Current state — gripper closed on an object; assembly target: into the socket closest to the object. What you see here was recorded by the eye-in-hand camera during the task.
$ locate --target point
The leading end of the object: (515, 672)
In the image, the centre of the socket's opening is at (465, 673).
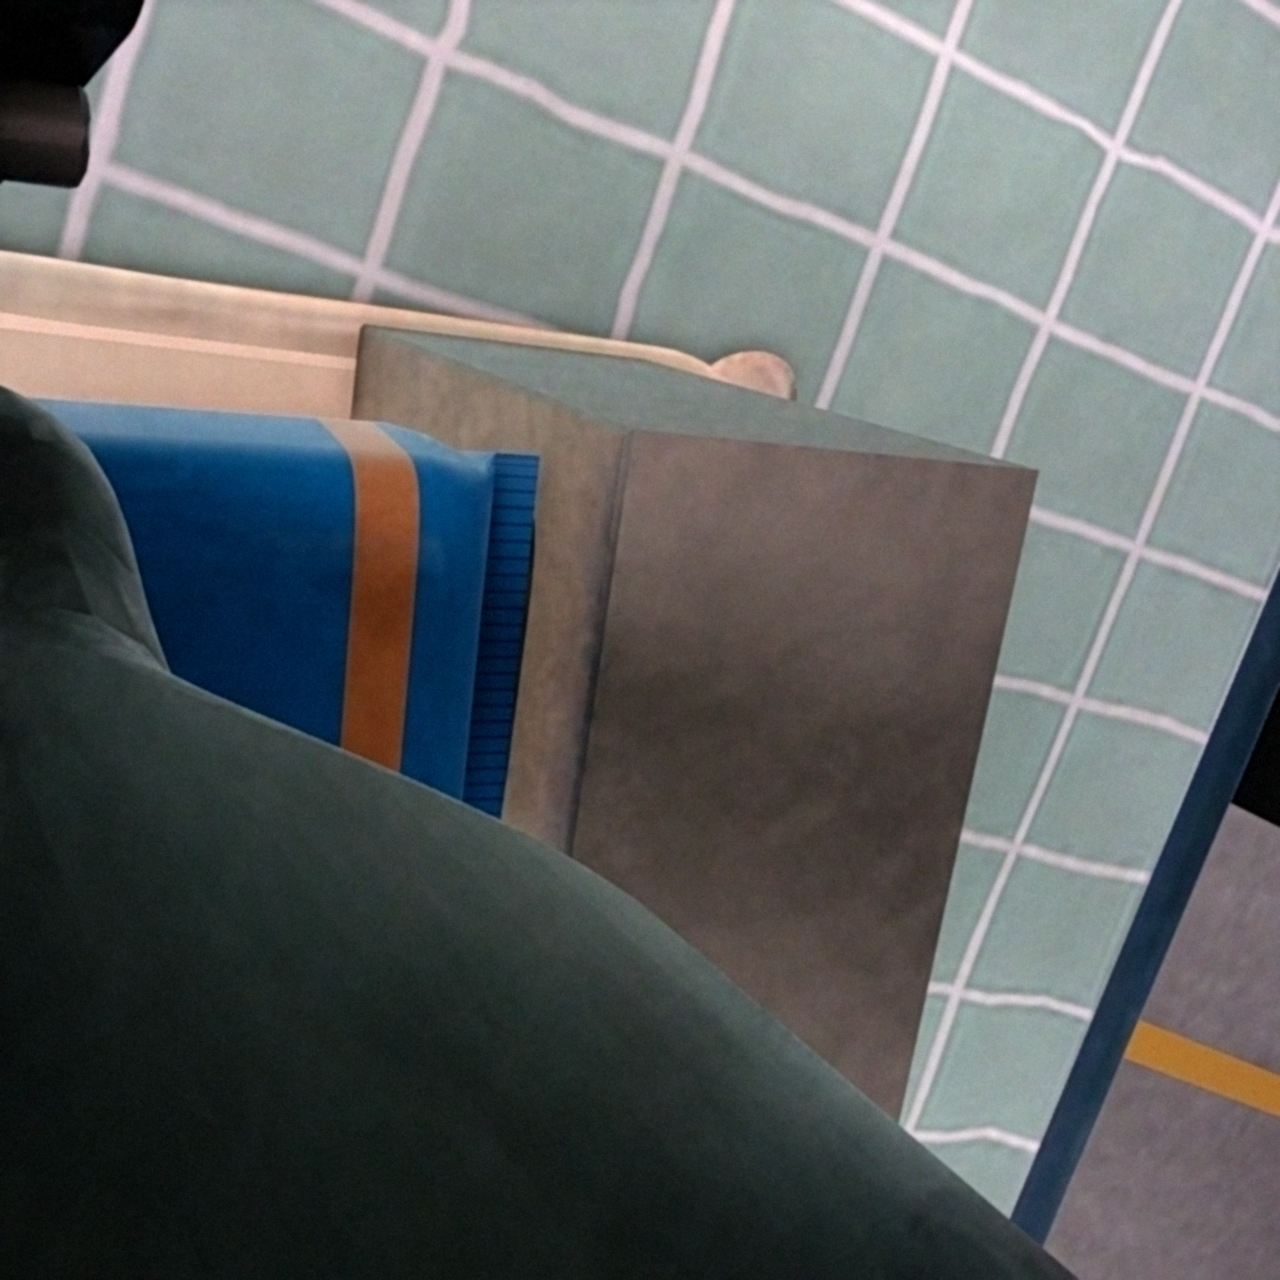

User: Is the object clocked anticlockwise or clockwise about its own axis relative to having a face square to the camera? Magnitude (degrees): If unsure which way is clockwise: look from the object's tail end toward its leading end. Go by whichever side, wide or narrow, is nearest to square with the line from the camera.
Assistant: 18° clockwise
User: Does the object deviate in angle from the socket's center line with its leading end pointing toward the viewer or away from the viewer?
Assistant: toward
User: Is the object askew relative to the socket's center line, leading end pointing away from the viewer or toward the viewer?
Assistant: toward
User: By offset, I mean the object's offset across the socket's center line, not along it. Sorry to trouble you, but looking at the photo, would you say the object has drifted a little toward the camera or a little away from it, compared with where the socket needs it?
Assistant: toward
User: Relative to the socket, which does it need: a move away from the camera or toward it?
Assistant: away
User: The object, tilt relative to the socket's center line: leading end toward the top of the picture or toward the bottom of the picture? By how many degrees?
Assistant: 1° up
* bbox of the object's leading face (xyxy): [495, 471, 538, 859]
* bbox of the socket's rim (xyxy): [404, 441, 544, 931]
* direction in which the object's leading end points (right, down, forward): [0.93, 0.02, 0.37]
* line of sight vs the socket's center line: 71°
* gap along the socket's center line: 4.3 mm
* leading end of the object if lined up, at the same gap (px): (435, 672)
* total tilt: 4°
